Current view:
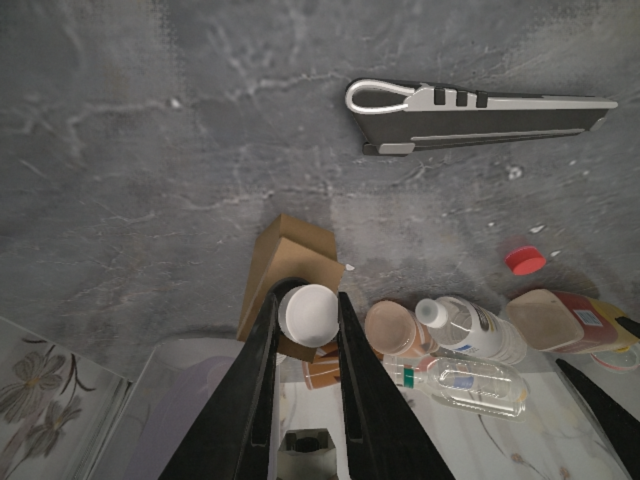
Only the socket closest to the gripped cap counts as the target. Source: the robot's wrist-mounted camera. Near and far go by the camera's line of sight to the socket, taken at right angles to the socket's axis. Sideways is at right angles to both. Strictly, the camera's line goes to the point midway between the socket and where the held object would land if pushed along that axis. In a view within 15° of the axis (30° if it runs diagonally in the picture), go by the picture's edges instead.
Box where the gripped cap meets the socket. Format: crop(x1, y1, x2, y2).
crop(230, 270, 340, 380)
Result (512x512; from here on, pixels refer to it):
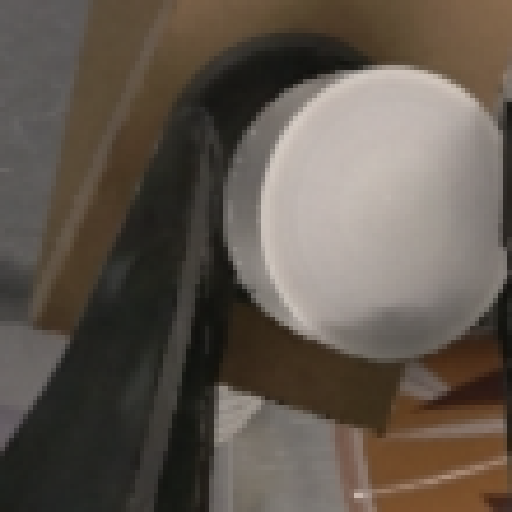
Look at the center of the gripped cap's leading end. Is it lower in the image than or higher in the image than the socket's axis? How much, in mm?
0.8 mm lower
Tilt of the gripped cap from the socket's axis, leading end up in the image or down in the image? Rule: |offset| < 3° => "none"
Down
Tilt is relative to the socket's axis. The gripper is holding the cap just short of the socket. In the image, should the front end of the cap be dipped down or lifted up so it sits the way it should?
up
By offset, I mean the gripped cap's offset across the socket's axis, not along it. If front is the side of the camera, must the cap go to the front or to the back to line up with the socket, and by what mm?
To the front, 2.1 mm.
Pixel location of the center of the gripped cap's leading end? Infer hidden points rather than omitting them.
(348, 202)
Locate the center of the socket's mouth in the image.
(290, 166)
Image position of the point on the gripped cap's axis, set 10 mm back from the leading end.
(376, 205)
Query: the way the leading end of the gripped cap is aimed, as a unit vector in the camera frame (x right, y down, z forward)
[-0.37, 0.25, 0.90]
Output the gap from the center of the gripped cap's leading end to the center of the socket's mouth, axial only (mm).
23.1
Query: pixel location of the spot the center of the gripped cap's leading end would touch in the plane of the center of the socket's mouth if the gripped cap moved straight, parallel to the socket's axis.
(300, 177)
